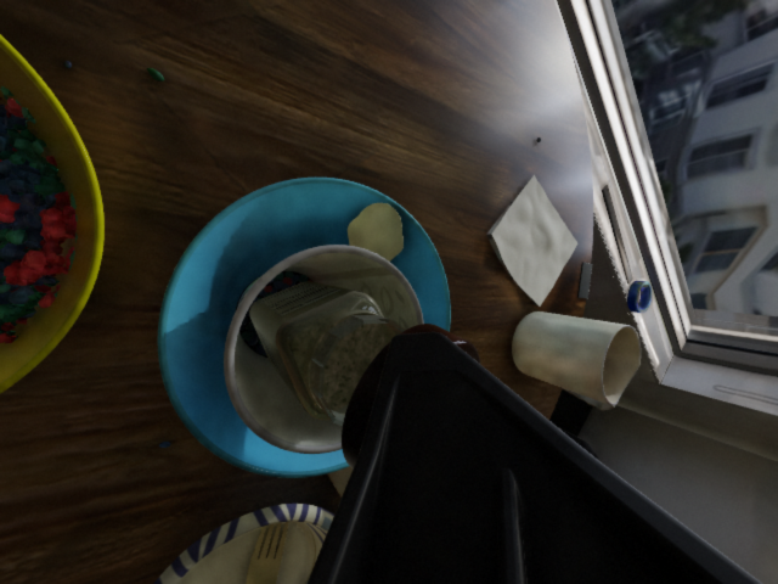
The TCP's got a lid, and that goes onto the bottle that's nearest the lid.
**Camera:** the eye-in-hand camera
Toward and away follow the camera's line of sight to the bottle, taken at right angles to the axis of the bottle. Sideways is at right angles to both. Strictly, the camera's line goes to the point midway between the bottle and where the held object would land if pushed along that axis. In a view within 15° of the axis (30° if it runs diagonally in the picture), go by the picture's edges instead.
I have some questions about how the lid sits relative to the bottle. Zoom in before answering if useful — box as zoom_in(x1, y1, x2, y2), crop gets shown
zoom_in(230, 270, 500, 540)
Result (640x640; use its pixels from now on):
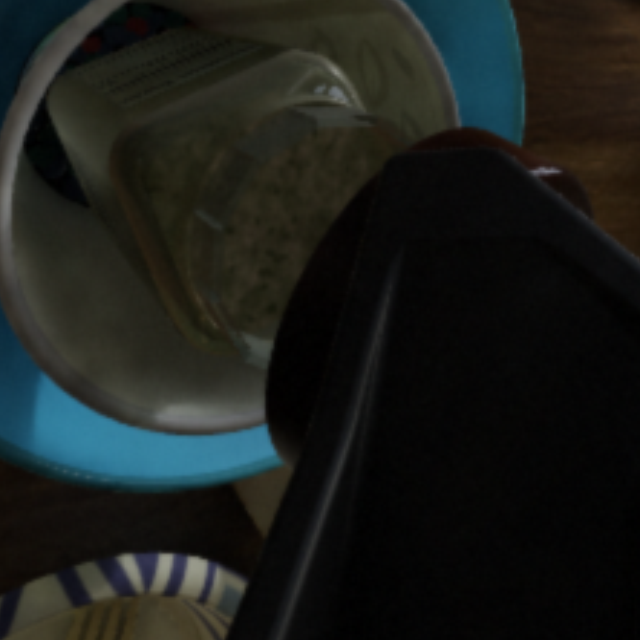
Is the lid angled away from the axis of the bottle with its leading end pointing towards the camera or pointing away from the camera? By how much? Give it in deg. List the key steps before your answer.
Leading end at (412, 300)
10 mm back along its center line: (477, 346)
If it were straight, that would be at (463, 335)
The difference has a component of 22.6 px away from the camera
At about 6.58 px/mm, that's 22.6 / 6.58 = 3.4 mm
Its rear end leans asin(3.4 / 10) = 20° that way, so its leading end points towards the camera
=> towards, 20°
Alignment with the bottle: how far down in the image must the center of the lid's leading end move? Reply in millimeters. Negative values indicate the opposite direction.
-0.6
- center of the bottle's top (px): (341, 248)
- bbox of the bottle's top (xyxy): [211, 116, 449, 382]
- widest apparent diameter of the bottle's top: 279 px
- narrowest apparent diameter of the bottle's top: 224 px
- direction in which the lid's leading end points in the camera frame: [-0.71, -0.29, 0.64]
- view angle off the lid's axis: 61°
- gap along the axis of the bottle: 19.1 mm
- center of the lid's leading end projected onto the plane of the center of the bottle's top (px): (337, 250)
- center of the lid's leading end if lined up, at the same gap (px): (416, 298)
